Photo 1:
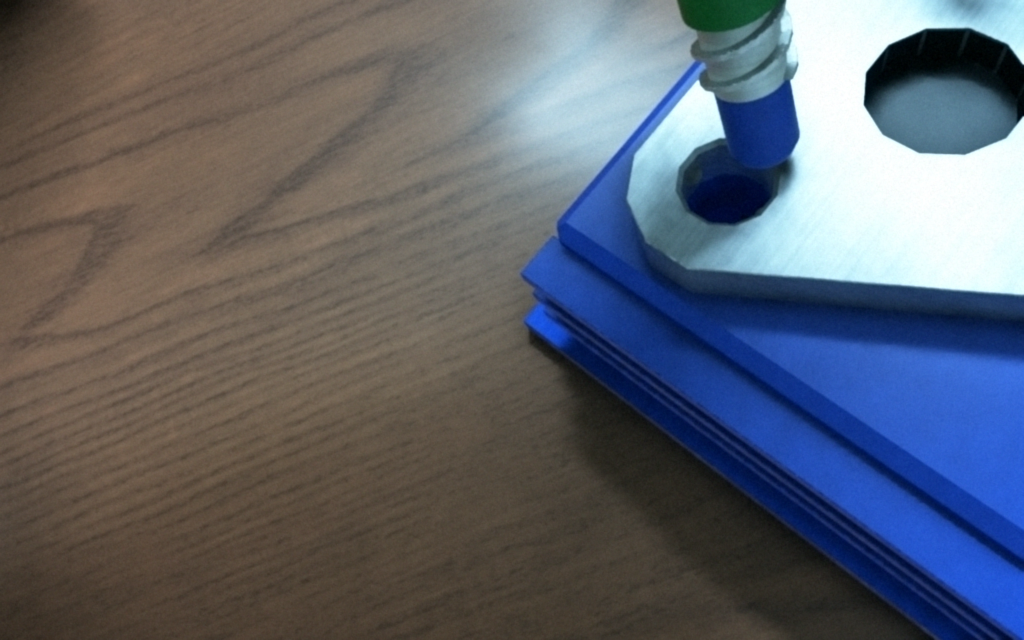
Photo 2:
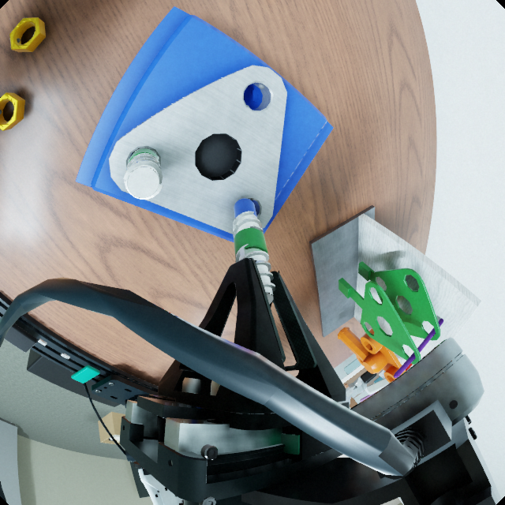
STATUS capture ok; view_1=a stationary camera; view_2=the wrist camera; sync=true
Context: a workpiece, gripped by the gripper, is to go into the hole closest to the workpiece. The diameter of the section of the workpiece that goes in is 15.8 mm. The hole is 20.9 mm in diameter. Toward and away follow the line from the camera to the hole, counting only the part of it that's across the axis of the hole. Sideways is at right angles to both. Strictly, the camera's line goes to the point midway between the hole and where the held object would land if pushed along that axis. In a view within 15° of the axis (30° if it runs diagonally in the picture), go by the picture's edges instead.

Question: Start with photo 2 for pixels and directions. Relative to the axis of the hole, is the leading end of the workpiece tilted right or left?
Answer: right
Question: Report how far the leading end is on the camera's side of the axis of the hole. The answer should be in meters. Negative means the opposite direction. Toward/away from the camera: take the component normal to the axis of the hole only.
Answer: 0.0100
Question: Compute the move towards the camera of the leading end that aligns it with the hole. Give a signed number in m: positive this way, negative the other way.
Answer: -0.0100
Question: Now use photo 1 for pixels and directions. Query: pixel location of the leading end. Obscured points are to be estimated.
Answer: x=765, y=149
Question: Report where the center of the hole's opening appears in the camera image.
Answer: x=727, y=180
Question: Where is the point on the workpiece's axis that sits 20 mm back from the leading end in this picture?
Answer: x=750, y=78
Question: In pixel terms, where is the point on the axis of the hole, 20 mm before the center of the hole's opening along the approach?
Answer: x=725, y=133
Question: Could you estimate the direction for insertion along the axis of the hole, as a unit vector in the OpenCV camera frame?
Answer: [0.26, 0.35, 0.90]
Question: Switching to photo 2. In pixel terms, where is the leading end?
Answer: x=243, y=205
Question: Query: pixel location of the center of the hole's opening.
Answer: x=248, y=211
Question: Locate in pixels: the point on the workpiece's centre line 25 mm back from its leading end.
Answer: x=247, y=225
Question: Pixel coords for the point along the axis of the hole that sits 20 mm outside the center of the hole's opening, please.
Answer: x=259, y=222
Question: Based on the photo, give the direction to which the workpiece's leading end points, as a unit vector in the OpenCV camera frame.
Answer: [-0.11, -0.72, 0.69]
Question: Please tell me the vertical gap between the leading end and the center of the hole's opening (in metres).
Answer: 0.0041
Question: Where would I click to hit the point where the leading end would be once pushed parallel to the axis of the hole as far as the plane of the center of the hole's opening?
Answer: x=241, y=203
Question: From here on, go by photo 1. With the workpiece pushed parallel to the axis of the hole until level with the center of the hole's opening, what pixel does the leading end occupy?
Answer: x=765, y=159
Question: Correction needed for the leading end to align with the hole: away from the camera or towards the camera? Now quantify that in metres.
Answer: 0.0054 m towards
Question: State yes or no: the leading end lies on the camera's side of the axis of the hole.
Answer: no
